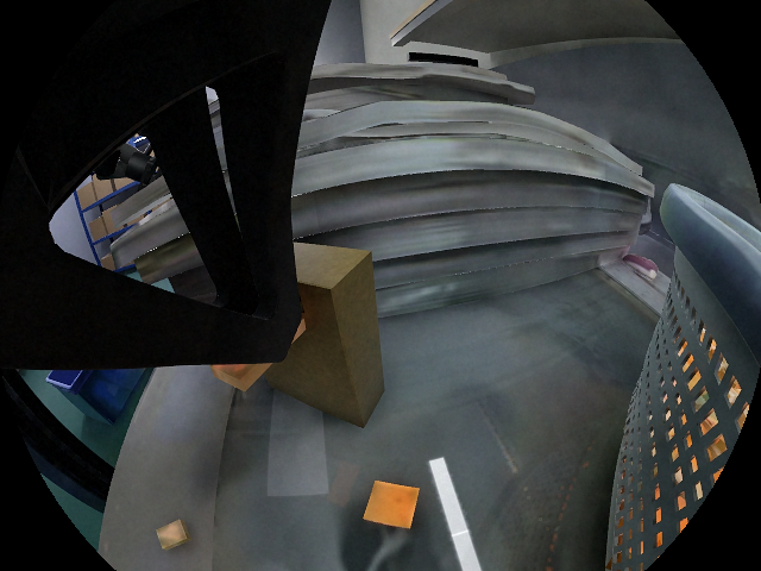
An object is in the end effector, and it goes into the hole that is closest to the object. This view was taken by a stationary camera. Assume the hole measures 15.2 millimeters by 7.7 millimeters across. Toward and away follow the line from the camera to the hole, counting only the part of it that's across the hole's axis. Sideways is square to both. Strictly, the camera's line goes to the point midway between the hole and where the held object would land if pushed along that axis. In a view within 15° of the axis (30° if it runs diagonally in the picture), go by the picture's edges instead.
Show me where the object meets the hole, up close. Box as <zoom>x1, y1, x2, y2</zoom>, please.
<zoom>180, 240, 360, 420</zoom>
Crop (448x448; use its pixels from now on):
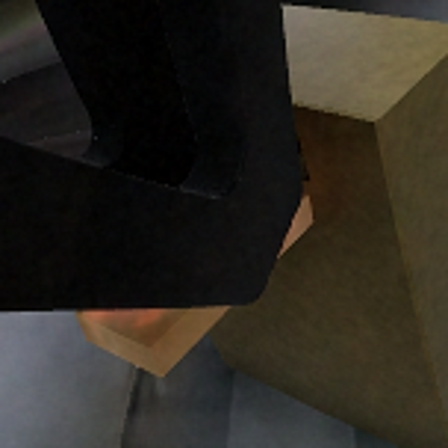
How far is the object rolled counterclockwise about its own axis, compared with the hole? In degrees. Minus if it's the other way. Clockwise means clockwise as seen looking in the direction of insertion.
0
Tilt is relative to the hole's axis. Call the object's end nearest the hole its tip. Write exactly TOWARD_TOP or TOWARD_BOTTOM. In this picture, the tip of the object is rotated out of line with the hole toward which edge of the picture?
TOWARD_BOTTOM
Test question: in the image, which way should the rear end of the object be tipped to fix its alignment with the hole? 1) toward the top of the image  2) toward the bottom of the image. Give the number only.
2
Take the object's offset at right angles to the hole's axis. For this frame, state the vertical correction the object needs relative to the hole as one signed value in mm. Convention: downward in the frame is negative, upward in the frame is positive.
+6.5 mm
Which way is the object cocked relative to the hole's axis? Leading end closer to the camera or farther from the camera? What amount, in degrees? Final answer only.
Farther, 11°
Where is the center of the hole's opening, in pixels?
(256, 143)
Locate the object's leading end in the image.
(273, 200)
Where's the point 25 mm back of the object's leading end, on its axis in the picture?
(137, 324)
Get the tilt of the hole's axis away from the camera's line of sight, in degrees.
57°
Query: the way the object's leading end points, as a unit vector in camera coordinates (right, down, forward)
[0.31, -0.39, 0.87]
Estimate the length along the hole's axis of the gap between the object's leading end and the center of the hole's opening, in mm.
2.2 mm
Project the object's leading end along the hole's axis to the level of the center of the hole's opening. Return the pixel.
(284, 189)
